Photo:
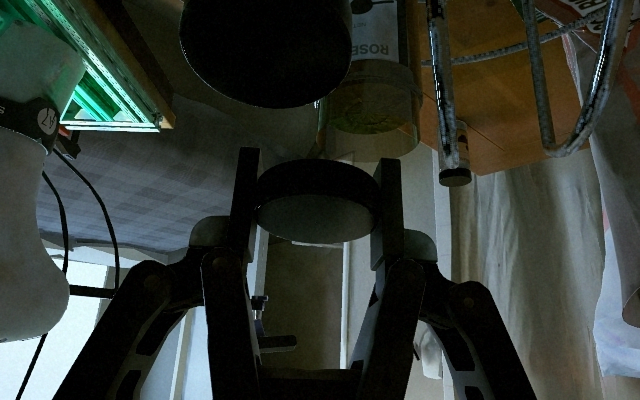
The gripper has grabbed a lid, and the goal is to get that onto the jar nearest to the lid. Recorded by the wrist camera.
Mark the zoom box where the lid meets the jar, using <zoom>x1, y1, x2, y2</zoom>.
<zoom>150, 0, 490, 340</zoom>
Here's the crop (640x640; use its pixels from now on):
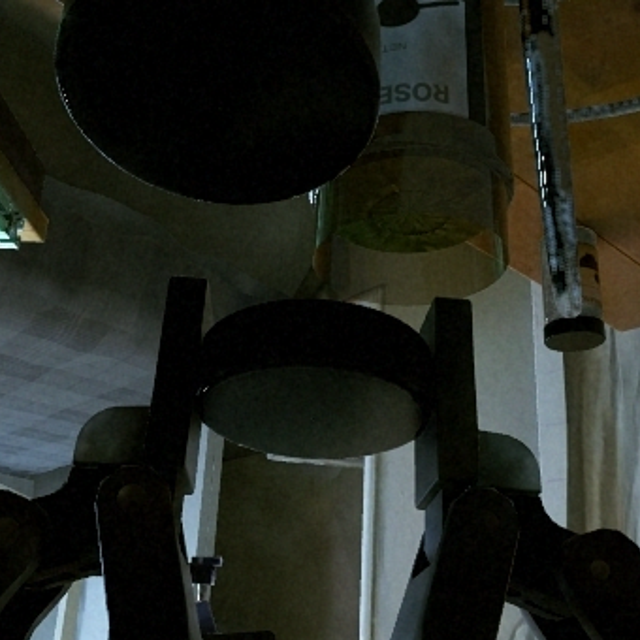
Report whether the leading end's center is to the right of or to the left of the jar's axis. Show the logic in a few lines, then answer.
Leading end at (315, 360), jar at (409, 210)
Gap along the axis ≈ 34.6 mm
Pushed straight on, it lands at (323, 207)
Its miss has a component of 86.0 px to the left
Scale that way ≈ 4.73 px/mm
Offset = 86.0 / 4.73 = 18.2 mm
Answer: Left
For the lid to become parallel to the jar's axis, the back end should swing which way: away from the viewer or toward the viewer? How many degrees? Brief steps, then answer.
If it were straight, the lid would be seen about 70° from end-on
It's seen about 62° from end-on
Its back end leans 70 - 62 = 8° toward the viewer, so its leading end points away from the viewer
Answer: Away, 8 degrees
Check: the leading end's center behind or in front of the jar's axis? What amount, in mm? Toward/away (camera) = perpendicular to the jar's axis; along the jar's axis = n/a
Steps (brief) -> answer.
Leading end at (315, 360), jar at (409, 210)
Gap along the axis ≈ 34.6 mm
Pushed straight on, it lands at (323, 207)
Its miss has a component of 2.6 px toward the viewer
Scale that way ≈ 2.55 px/mm
Offset = 2.6 / 2.55 = 1.0 mm
Answer: In front, 1.0 mm
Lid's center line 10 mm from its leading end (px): (313, 407)
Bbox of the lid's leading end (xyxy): [201, 297, 431, 408]
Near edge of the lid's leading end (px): (310, 297)
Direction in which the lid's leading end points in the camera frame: [0.04, -0.89, 0.46]
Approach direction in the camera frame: [0.04, -0.95, 0.32]
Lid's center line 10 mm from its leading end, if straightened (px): (313, 409)
